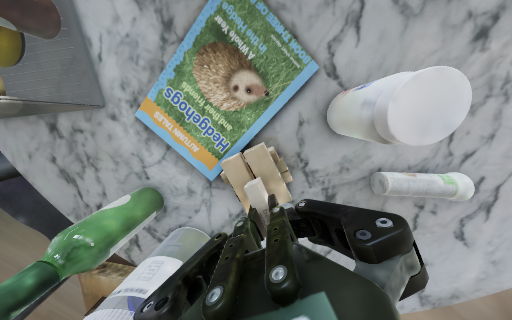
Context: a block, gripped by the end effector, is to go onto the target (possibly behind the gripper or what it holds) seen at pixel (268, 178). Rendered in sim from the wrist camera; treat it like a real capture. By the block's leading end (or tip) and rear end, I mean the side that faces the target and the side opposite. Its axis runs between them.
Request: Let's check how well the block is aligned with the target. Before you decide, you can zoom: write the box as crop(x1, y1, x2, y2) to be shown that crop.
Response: crop(170, 120, 330, 280)
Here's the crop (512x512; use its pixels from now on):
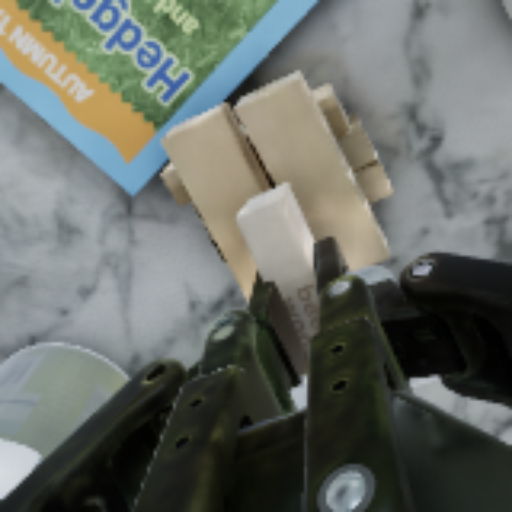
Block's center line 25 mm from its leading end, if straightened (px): (313, 342)
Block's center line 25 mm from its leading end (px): (308, 324)

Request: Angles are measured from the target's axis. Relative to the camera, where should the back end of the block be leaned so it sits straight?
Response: Away from the camera

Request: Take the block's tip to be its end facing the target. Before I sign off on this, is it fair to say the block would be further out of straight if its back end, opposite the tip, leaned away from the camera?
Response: No
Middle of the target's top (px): (314, 185)
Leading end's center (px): (312, 290)

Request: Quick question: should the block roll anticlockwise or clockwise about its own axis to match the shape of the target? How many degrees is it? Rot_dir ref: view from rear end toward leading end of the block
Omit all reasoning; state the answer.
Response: Anticlockwise, 2 degrees

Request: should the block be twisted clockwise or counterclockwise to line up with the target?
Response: counterclockwise

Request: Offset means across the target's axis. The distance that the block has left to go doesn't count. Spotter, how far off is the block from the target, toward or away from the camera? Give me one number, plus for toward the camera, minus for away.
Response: -31 mm

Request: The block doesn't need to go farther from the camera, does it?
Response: No, it doesn't.

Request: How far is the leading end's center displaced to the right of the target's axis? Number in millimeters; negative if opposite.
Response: -1
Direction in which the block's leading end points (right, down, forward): [0.12, -0.05, 0.99]
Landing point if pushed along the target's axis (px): (312, 264)
